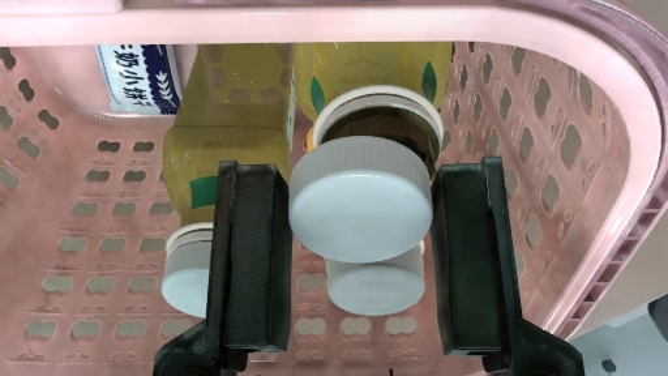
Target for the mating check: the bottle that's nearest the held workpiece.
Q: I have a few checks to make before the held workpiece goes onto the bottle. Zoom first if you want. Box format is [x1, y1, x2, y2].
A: [200, 50, 510, 360]
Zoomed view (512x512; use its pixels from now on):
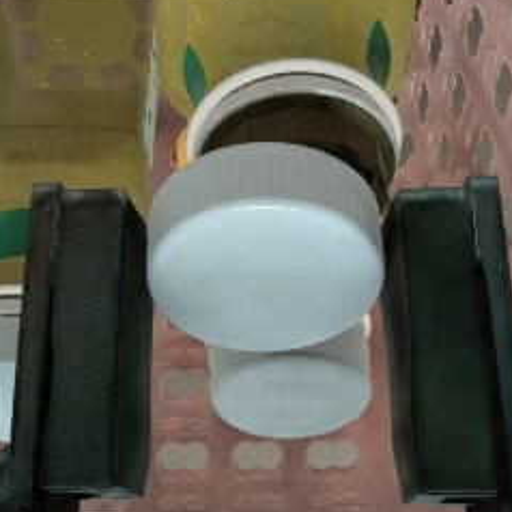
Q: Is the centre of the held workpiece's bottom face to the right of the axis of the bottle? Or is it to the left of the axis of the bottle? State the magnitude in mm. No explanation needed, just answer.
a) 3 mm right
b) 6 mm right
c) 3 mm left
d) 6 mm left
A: d
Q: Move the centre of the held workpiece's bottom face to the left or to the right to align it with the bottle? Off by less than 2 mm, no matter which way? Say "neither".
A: right
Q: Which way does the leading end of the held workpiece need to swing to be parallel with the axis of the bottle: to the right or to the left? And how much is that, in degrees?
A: 0°
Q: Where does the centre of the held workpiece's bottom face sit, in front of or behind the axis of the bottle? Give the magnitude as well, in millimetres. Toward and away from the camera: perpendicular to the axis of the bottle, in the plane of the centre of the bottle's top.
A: 7 mm in front
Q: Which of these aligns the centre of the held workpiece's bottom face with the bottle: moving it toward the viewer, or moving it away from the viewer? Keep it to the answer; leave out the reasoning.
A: away
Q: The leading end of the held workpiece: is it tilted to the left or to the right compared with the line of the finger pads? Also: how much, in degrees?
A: 1° left
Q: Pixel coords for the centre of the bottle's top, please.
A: (298, 206)
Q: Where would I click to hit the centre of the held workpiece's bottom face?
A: (263, 227)
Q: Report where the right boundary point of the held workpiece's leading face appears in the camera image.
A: (379, 220)
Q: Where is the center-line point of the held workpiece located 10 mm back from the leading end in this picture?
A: (264, 273)
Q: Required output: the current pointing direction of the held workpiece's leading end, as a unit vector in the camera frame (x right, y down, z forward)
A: [0.01, -0.73, 0.68]
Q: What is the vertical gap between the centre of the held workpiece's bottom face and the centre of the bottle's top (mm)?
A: 11
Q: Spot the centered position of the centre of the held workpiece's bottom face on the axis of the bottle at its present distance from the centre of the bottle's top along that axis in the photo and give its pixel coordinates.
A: (302, 252)
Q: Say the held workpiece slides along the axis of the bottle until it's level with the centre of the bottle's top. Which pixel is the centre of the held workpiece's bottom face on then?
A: (261, 181)
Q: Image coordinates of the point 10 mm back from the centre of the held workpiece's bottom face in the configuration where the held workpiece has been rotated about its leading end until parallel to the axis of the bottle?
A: (265, 273)
